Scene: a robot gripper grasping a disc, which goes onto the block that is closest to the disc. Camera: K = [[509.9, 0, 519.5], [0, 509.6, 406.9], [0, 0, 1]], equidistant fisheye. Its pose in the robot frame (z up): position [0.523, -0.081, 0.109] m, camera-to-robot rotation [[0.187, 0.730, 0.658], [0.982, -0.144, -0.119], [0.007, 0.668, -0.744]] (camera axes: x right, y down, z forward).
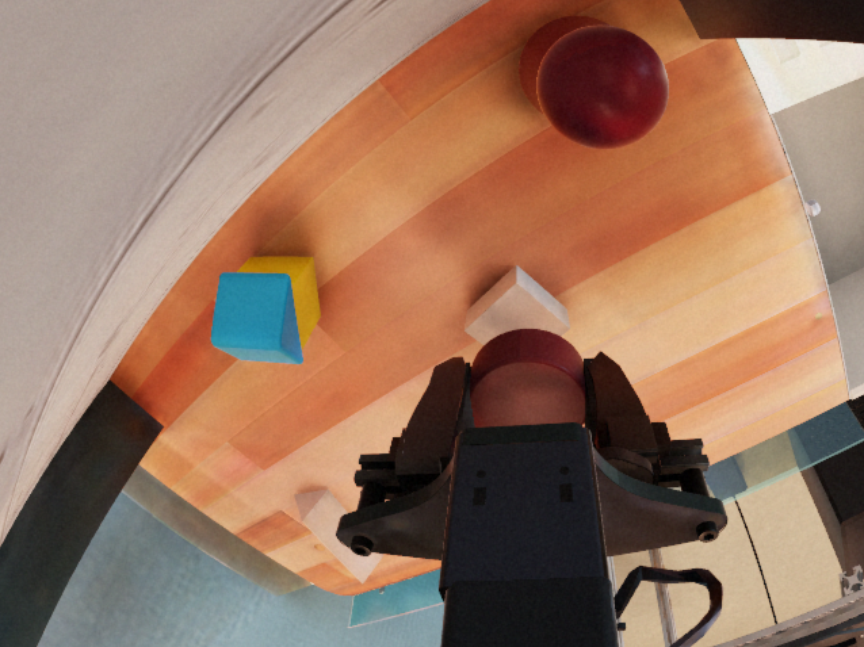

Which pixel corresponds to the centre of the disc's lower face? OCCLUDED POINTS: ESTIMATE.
(528, 376)
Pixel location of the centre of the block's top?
(517, 329)
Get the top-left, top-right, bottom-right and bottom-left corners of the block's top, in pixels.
(462, 330), (516, 281), (571, 329), (517, 372)
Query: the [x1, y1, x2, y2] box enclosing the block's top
[462, 281, 571, 372]
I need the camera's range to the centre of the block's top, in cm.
19.7 cm
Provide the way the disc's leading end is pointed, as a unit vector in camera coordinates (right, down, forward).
[0.00, -0.64, 0.77]
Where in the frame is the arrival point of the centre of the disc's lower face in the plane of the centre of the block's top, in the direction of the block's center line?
(526, 335)
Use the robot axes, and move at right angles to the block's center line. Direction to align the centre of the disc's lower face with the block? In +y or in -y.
-y
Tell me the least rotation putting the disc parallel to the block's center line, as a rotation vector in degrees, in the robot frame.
[0, 2, 0]
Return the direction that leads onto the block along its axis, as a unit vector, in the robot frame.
[0.00, 0.00, -1.00]
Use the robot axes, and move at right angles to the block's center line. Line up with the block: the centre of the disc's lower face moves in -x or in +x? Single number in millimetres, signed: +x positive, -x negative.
-3.5
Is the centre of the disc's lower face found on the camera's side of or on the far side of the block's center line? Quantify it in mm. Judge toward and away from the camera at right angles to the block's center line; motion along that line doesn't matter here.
2.9 mm to the far side
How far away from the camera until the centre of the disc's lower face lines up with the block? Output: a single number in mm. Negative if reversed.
-2.9
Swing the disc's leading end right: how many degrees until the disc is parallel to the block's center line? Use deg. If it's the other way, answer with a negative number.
-0.6
